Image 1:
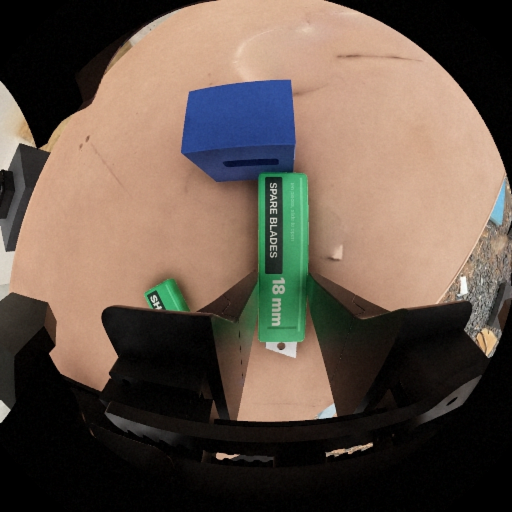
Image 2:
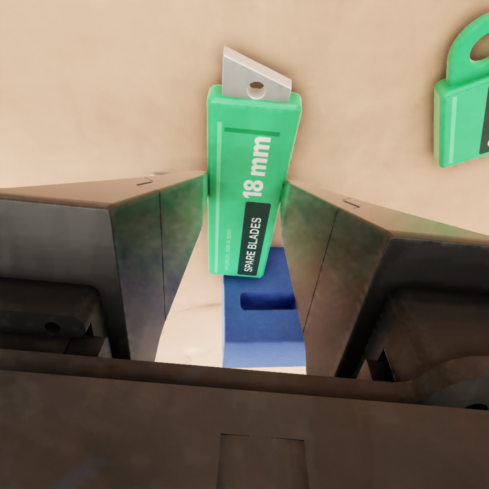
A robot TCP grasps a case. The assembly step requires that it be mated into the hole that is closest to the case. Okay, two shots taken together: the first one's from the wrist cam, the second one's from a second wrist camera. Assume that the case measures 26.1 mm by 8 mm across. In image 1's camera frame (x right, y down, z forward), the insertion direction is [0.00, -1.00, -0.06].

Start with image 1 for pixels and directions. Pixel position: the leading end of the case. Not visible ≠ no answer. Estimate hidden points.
(282,173)

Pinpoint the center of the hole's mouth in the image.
(250,162)

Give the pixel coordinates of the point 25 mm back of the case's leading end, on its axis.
(283,218)

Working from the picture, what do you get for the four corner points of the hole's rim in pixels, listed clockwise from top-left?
(221,161), (278,158), (279,164), (226,167)

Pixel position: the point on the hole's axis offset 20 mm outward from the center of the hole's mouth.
(250,202)

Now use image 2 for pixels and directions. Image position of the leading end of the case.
(236,270)

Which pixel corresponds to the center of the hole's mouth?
(269,300)

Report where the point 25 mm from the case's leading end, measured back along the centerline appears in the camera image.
(239,239)

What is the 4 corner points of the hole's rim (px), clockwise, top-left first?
(239,292), (297,292), (299,309), (240,309)

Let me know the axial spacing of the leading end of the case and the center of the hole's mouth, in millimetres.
1

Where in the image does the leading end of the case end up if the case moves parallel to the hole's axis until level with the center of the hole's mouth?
(235,271)

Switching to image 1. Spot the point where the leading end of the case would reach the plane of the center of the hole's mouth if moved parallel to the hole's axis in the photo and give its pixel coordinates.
(282,171)

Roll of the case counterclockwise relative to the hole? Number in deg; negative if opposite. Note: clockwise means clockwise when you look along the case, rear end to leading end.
-6

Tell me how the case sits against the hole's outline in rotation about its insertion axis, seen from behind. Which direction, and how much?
Clockwise, 6 degrees

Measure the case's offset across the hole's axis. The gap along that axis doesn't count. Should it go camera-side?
Yes.

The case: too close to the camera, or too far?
Too far
